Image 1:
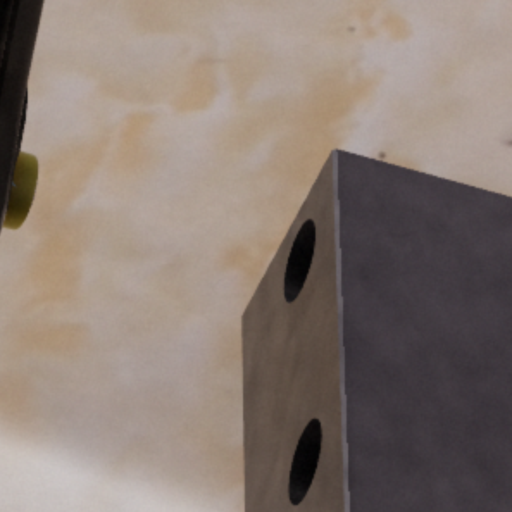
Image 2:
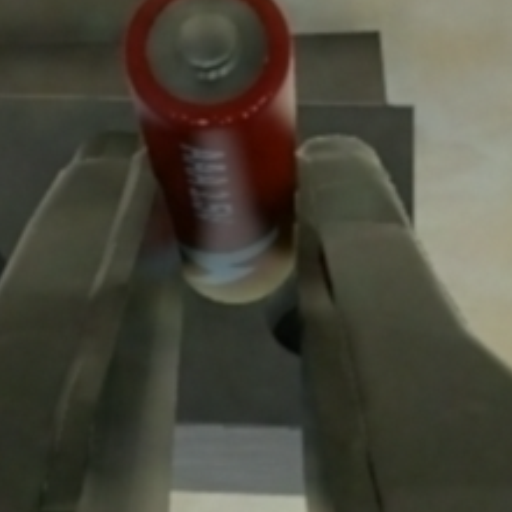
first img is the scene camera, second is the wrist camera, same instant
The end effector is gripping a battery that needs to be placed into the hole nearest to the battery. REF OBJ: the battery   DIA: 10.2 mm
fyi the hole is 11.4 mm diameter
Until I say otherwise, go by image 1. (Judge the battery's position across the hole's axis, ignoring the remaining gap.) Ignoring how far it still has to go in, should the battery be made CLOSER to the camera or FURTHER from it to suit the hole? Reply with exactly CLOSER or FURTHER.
FURTHER
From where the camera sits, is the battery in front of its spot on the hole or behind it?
in front
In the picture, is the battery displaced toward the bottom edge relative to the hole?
Yes
